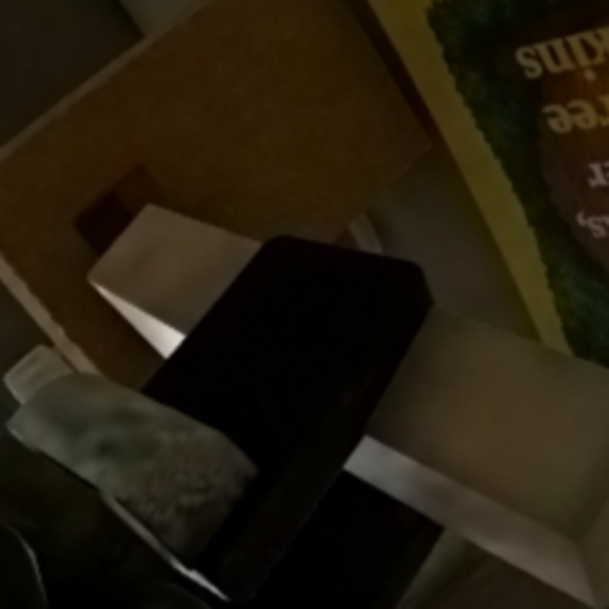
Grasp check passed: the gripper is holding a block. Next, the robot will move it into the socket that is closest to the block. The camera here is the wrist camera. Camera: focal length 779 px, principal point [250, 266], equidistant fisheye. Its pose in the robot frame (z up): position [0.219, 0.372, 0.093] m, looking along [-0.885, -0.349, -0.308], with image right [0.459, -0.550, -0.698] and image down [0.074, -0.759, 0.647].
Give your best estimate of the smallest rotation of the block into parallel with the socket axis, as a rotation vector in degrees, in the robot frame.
[0, -4, 18]
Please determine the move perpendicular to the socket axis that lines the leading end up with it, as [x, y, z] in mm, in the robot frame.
[0.0, 2.6, -5.2]
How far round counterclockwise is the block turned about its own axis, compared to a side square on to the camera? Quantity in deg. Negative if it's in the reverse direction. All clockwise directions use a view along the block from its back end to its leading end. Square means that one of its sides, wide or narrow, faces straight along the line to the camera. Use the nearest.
-17.0
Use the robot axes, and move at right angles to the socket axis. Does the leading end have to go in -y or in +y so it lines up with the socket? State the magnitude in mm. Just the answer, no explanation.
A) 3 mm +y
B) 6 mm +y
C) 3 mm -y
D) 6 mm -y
A
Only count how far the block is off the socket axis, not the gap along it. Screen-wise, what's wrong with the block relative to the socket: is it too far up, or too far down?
It's too far down on the screen.
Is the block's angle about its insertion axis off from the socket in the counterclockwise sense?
Yes.
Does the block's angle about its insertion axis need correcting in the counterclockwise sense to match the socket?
No.
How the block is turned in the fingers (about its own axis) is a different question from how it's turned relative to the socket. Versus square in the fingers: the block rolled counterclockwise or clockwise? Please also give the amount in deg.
Counterclockwise, 6.3°
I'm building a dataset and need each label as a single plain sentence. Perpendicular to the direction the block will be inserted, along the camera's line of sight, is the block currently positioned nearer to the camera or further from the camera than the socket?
It is positioned nearer to the camera.
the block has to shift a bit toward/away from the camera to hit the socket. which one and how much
away, 1 mm
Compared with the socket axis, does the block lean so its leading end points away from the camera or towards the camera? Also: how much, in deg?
Towards, 16.5°
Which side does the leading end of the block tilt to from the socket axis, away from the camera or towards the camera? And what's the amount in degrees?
Towards, 16.5°
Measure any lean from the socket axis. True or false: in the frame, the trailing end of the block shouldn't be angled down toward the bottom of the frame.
True
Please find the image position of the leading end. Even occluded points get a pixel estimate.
[160, 287]
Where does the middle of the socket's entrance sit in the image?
[151, 249]
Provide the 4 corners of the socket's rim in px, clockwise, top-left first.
[69, 221], [141, 160], [227, 275], [161, 336]
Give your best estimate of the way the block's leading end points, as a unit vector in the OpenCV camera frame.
[-0.65, -0.26, 0.71]
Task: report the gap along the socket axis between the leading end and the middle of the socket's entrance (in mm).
11 mm
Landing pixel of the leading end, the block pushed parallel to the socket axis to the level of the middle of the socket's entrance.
[137, 281]
